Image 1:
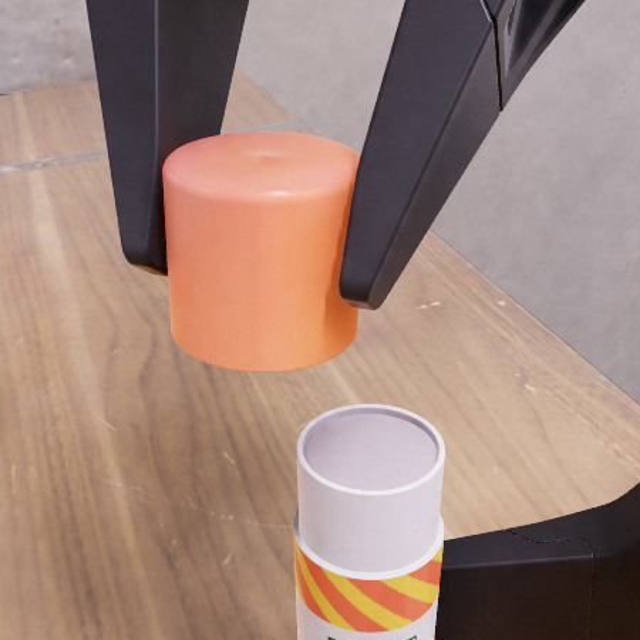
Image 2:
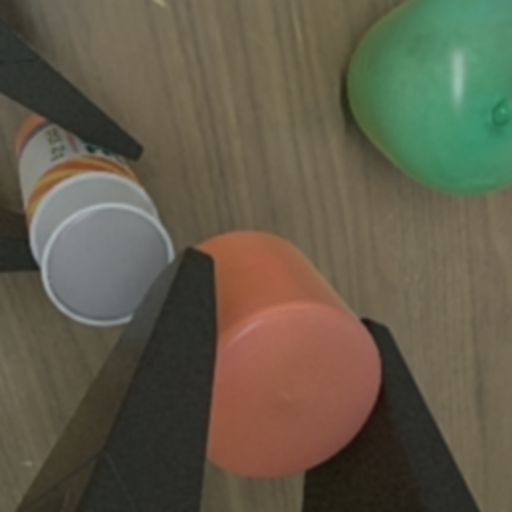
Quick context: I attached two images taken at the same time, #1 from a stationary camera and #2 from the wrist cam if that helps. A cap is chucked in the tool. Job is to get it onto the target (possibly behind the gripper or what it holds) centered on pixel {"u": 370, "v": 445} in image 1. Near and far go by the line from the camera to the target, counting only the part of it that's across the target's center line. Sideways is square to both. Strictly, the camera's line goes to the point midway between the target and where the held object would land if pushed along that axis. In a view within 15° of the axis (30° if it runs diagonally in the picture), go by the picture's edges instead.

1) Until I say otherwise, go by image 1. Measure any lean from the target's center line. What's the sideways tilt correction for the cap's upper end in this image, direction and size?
Left, 3.0°
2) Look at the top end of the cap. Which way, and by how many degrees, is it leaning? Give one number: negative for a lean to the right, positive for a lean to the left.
-3.0°
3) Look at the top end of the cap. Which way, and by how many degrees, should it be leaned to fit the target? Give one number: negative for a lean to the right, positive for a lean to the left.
+3.0°
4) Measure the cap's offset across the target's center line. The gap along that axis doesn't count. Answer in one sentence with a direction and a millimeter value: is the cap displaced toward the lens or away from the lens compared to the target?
It is displaced 3.7 mm toward the lens.
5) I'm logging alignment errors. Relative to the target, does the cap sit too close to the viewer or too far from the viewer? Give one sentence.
It sits too close to the viewer.
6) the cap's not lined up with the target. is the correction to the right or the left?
to the right
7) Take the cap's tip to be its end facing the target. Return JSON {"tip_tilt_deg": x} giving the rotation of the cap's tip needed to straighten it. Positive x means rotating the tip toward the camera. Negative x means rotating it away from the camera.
{"tip_tilt_deg": -2.0}
